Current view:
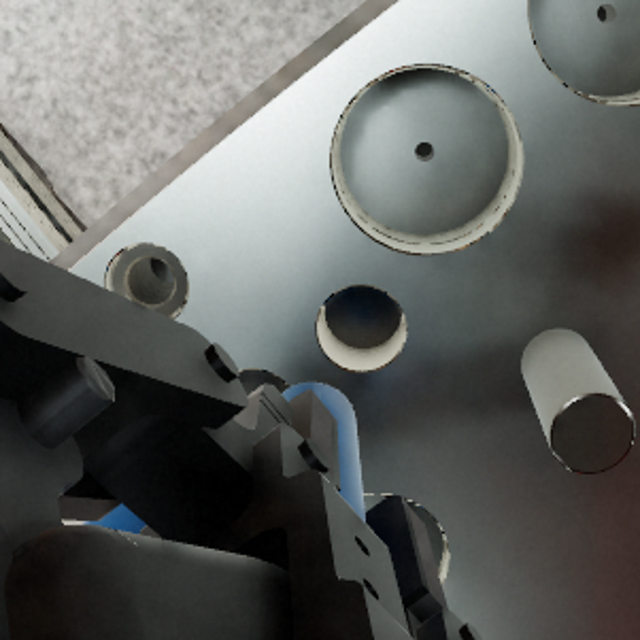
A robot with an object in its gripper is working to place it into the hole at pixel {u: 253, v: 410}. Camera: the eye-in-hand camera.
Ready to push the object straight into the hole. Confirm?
No. Swing the object's back end 3° to the left, pivoting on its leading end. Move the object 12.5 mm to the left and 5.1 mm away from the viewer. Then guide it straight in.
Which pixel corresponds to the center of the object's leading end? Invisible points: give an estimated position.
[312, 422]
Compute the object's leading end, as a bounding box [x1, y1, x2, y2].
[268, 380, 355, 463]
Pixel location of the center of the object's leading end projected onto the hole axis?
[247, 426]
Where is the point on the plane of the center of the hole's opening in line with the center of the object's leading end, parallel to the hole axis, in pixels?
[315, 407]
